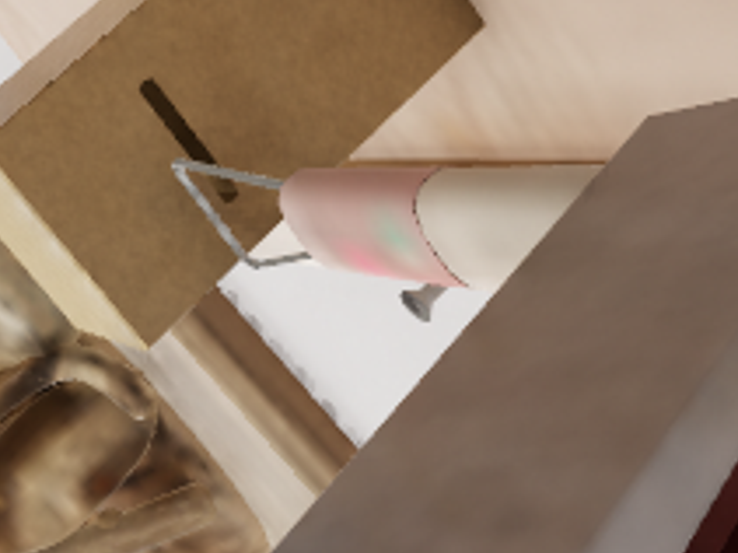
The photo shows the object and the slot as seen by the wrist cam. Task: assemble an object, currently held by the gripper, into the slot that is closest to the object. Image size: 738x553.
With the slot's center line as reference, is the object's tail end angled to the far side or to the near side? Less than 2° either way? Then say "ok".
ok

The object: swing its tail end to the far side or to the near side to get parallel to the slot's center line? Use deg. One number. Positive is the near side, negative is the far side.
1

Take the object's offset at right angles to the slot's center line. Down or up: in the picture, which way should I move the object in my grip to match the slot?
up

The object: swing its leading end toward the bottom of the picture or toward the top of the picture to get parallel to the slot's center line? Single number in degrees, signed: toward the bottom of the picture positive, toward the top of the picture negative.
0

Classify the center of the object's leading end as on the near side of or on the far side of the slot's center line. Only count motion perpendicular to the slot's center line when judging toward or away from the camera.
Far side

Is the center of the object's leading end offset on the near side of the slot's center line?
No

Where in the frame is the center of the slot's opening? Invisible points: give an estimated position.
[189, 142]

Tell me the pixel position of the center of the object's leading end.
[209, 214]

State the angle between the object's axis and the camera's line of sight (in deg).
25

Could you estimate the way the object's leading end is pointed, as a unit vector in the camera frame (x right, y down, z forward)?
[-0.41, -0.07, 0.91]

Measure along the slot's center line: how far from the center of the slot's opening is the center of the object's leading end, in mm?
1.9 mm

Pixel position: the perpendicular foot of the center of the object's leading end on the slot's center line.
[194, 141]

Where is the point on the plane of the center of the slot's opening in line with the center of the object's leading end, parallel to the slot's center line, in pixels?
[204, 213]

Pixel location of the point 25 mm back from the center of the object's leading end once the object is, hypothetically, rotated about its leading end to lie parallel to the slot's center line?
[283, 219]
